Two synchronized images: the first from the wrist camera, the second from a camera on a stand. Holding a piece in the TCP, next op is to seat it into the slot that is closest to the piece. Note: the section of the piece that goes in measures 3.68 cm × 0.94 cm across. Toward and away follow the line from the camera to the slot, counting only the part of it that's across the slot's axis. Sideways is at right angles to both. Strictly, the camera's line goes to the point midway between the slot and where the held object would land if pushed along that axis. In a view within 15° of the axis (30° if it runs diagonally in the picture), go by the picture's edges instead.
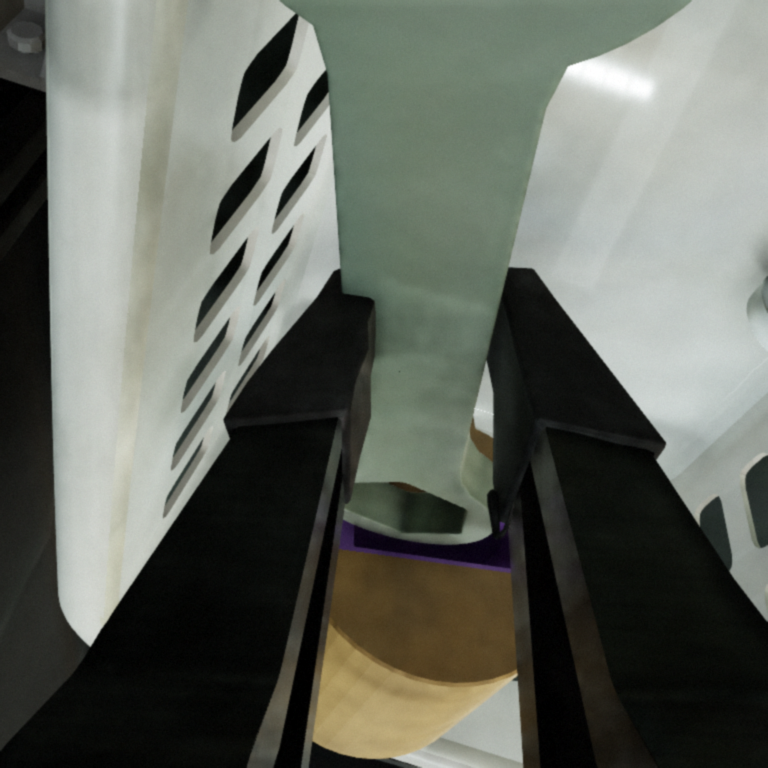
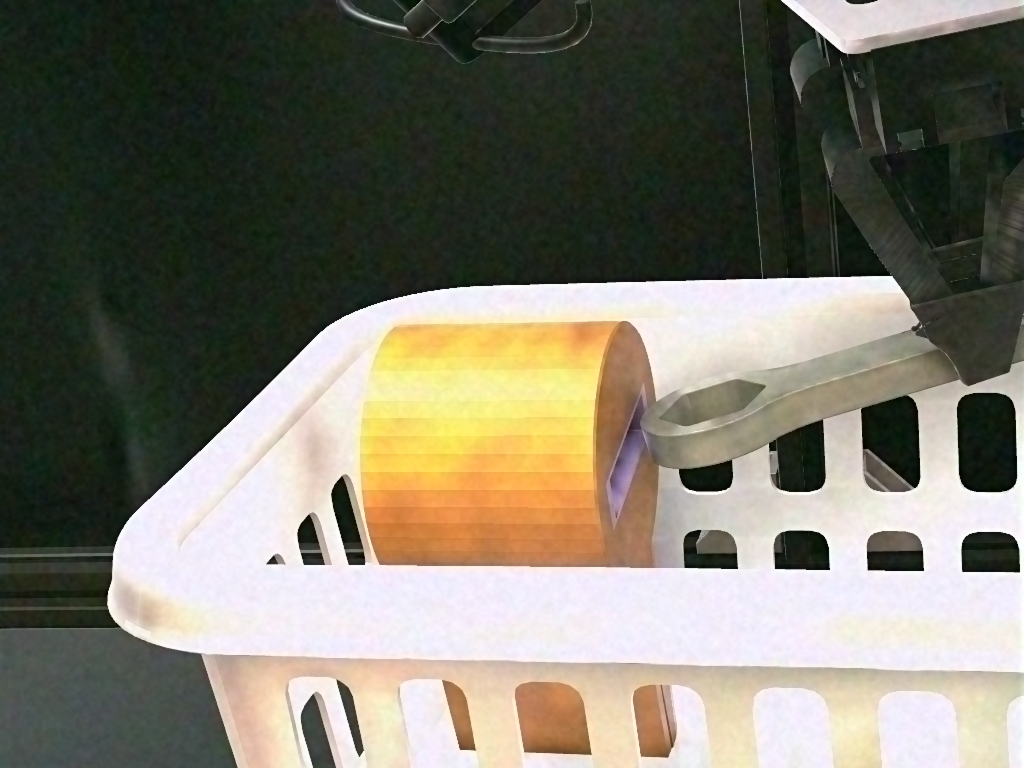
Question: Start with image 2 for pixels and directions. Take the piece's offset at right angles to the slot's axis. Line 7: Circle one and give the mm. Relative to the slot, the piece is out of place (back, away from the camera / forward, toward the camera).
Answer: Back, away from the camera, 8 mm

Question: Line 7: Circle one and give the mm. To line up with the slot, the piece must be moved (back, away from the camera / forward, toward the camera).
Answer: Forward, toward the camera, 8 mm

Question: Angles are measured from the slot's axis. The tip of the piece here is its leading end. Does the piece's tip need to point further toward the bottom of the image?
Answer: No

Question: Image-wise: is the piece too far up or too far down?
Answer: Too far up

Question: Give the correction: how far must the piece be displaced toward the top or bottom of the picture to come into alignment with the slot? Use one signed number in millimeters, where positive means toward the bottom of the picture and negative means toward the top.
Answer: +4 mm

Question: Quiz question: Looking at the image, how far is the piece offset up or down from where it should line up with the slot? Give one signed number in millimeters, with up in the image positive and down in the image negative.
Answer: +4 mm

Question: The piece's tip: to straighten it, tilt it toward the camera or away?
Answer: Away, by 8°.
